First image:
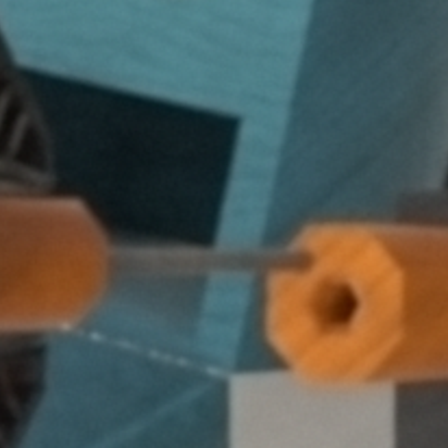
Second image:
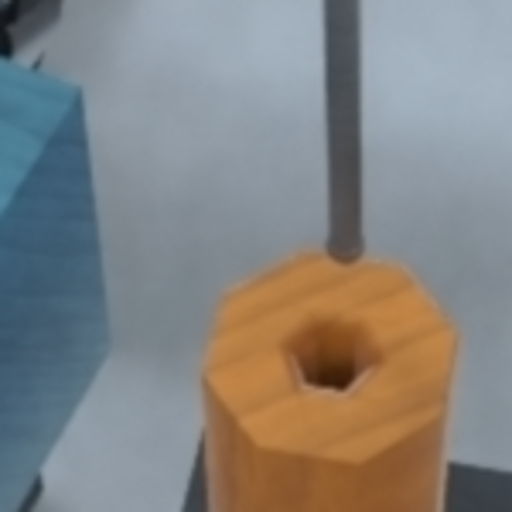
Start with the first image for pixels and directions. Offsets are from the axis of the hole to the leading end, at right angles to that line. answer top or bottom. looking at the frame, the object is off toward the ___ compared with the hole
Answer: top
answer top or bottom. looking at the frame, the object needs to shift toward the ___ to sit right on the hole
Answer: bottom
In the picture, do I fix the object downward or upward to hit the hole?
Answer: Fix it downward in the picture.
